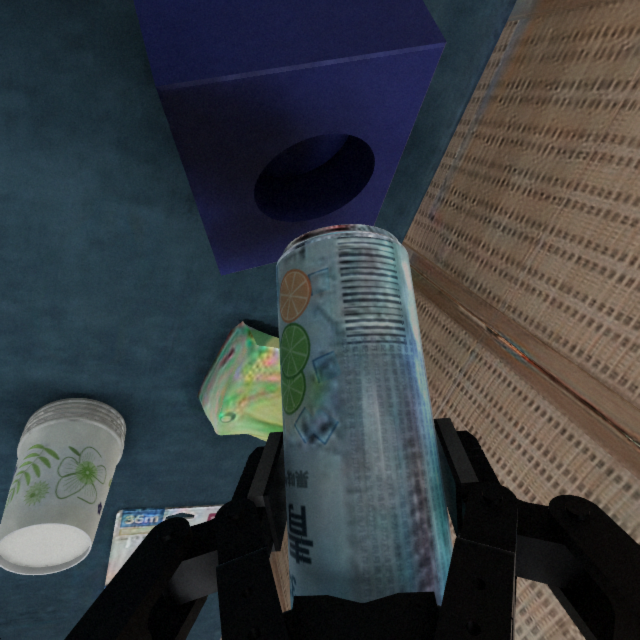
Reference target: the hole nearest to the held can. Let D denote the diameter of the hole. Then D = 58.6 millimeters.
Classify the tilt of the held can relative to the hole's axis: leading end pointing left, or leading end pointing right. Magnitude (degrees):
Right, 14 degrees
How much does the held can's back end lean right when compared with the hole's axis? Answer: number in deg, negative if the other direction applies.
-14
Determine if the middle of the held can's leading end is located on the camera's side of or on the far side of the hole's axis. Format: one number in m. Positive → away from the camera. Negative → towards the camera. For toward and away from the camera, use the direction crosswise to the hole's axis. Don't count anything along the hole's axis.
-0.0043
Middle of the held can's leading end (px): (340, 254)
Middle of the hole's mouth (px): (315, 183)
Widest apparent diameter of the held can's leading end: 118 px
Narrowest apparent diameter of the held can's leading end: 53 px
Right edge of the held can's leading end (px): (399, 244)
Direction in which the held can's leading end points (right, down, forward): [-0.07, -0.95, 0.29]
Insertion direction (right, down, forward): [-0.31, -0.91, 0.29]
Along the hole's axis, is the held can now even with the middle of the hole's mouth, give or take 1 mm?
No
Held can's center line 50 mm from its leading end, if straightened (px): (382, 363)
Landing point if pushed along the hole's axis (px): (312, 179)
